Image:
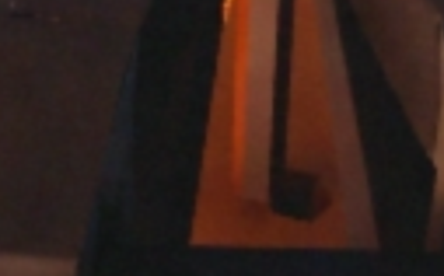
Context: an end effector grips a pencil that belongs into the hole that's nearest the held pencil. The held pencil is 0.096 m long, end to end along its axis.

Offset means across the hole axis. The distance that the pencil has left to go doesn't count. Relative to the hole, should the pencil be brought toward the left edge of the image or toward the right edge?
It should be brought toward the right edge.
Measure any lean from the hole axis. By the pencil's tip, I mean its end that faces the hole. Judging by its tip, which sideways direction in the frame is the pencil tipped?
Right
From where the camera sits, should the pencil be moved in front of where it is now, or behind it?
behind
